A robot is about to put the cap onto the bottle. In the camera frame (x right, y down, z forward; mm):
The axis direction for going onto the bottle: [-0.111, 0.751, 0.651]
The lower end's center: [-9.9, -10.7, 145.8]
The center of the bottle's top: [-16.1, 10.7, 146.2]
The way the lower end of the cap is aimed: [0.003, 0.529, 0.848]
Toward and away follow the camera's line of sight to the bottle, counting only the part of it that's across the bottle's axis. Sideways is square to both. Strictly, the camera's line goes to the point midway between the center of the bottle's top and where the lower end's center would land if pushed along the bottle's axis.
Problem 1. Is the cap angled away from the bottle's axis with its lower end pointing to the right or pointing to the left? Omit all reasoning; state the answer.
Right

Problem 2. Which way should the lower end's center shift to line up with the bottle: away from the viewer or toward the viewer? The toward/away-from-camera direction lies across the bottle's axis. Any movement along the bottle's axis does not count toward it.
Toward

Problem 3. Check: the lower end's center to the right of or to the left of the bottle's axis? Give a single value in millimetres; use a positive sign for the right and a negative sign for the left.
4.6

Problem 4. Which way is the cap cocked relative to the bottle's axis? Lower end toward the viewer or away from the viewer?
Away
